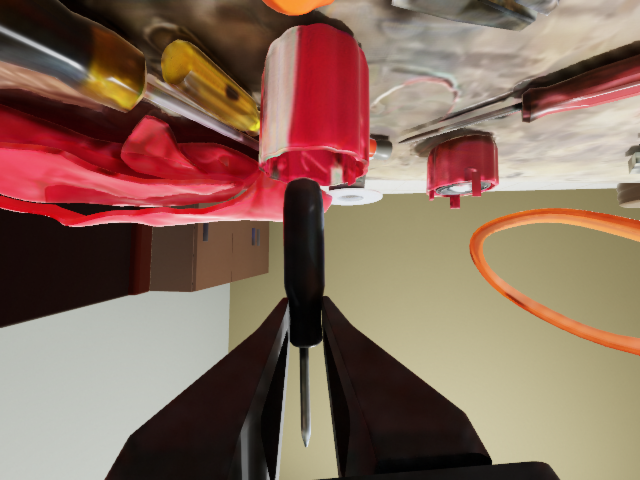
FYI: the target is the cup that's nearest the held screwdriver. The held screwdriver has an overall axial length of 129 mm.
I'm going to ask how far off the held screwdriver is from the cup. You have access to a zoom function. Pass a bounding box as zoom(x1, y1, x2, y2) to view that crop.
zoom(140, 70, 390, 320)
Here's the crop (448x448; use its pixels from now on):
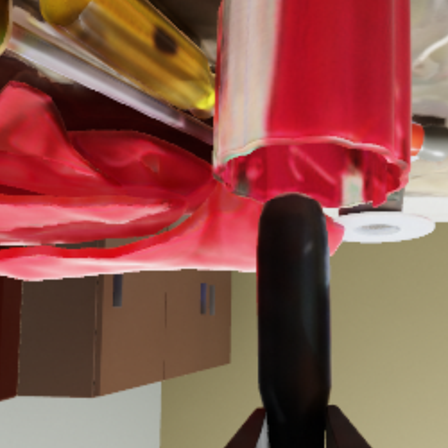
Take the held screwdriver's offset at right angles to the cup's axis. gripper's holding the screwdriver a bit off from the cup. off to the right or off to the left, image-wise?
to the left
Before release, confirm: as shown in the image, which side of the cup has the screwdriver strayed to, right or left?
Left
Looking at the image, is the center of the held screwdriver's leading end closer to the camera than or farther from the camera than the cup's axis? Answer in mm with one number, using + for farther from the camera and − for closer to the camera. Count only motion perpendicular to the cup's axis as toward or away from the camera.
+10.9
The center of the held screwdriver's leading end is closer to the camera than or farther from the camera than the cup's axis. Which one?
Farther
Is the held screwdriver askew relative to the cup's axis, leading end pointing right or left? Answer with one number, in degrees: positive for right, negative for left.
-2
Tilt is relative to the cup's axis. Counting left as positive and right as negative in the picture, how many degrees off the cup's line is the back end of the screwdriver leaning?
-2°
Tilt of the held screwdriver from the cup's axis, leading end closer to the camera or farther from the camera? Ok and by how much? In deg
1° farther
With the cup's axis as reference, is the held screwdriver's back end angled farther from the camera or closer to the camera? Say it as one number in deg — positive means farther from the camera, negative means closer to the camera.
-1
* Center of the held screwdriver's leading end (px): (292, 197)
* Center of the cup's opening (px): (312, 181)
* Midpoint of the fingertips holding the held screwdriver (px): (297, 424)
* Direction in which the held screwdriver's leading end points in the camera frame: [-0.03, -1.00, 0.07]
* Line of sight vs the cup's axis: 70°
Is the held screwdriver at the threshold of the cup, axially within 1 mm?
Yes
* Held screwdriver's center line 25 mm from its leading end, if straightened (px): (291, 284)
